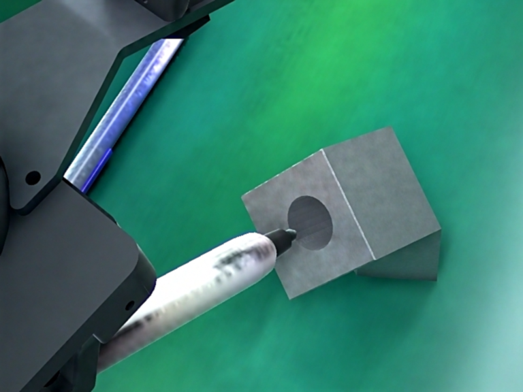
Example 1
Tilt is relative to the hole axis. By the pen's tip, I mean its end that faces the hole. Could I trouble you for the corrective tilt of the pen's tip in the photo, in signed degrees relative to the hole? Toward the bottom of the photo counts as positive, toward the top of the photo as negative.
+5°
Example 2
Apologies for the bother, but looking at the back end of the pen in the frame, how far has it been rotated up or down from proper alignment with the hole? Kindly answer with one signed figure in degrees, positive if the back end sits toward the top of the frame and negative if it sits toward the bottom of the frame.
-5°
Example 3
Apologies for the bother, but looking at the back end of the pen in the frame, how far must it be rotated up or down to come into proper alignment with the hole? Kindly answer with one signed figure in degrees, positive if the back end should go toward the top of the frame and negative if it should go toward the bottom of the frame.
+5°
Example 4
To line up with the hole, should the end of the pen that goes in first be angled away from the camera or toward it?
away
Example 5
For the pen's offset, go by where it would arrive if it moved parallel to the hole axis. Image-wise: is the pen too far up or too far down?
Too far down
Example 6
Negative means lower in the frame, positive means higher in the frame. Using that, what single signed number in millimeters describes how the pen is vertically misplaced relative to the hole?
-1.2 mm
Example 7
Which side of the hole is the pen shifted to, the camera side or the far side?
The far side, 2.3 mm.
